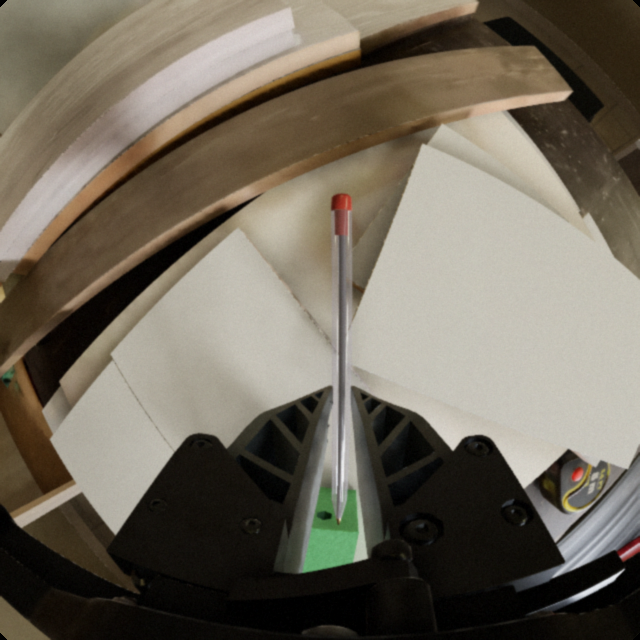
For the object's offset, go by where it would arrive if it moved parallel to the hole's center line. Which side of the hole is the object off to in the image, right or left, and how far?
Right, 8 mm

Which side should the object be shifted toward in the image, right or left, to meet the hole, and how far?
Left, 8 mm

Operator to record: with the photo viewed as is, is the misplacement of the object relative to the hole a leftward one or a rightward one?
Rightward

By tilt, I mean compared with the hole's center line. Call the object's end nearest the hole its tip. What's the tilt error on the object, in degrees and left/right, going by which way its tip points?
4° right

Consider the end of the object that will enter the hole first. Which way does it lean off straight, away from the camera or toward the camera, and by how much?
Away from the camera, 12°

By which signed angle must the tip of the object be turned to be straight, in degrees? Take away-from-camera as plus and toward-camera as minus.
-12°

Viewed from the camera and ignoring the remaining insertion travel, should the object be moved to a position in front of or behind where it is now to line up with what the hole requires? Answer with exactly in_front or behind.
behind
